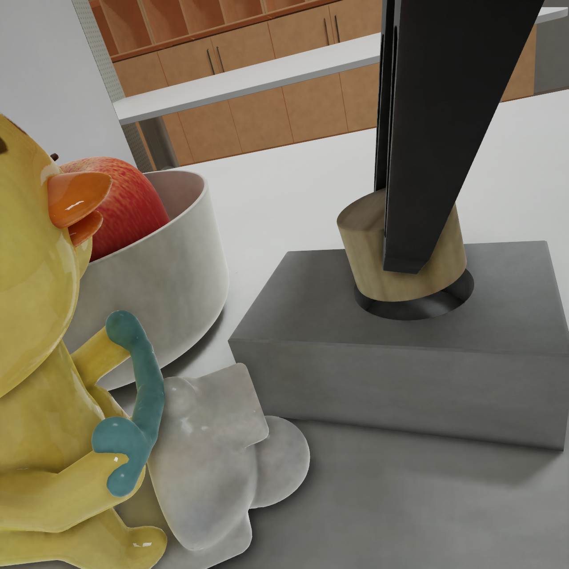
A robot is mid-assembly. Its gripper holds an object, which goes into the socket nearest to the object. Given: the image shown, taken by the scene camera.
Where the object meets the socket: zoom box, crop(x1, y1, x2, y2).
crop(290, 170, 520, 400)
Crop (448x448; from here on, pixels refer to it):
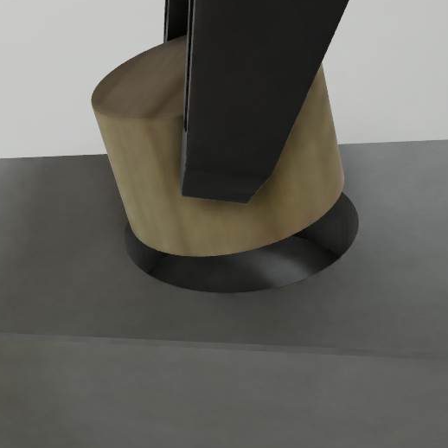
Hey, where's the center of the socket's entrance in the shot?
(236,224)
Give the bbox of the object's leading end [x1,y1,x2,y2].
[130, 147, 344, 257]
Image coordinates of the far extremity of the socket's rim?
(230,169)
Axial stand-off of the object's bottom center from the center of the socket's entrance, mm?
5 mm
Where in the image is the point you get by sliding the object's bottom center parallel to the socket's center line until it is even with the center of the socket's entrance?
(235,225)
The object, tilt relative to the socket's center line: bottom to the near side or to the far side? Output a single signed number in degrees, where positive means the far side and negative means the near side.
-3
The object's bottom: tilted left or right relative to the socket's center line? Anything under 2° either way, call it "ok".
right
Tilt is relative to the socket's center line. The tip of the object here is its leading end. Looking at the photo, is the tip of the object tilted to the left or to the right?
To the right.
